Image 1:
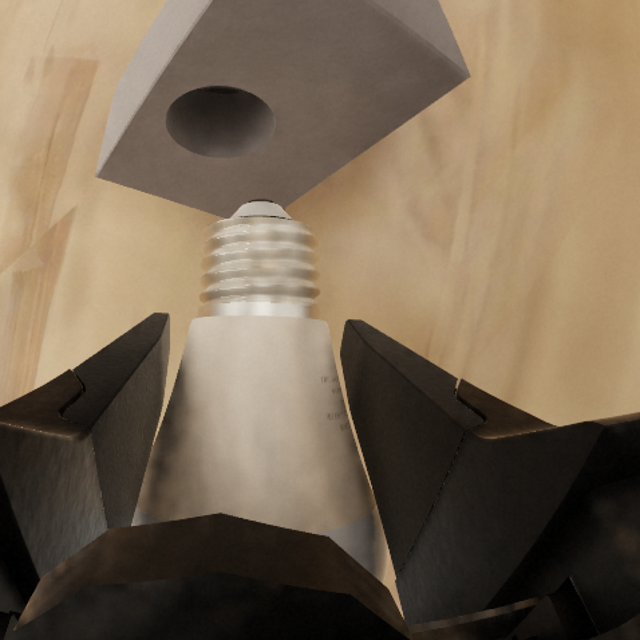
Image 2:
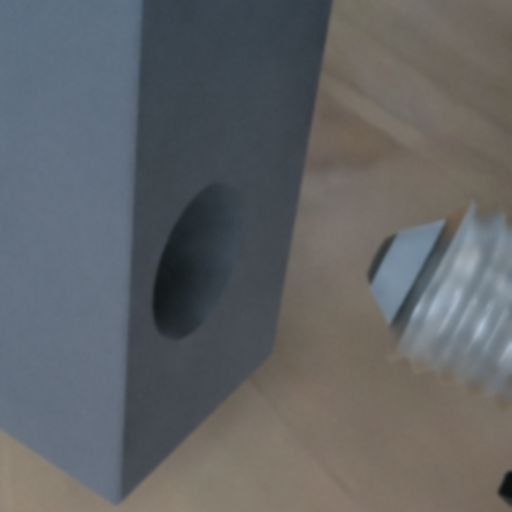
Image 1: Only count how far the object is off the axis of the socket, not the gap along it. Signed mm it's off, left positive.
-10.4 mm
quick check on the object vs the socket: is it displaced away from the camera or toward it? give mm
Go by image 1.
toward the camera, 0.7 mm
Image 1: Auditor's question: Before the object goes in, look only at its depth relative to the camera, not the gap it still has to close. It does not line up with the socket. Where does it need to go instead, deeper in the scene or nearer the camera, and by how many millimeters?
Deeper in the scene, 0.7 mm
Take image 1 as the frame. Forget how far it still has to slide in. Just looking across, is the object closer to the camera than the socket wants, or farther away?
closer
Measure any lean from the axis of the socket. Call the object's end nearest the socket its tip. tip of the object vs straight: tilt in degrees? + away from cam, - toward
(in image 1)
-12.4°
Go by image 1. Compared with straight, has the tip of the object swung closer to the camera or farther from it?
closer
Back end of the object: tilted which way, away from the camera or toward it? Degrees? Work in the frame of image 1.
Away from the camera, 12.4°
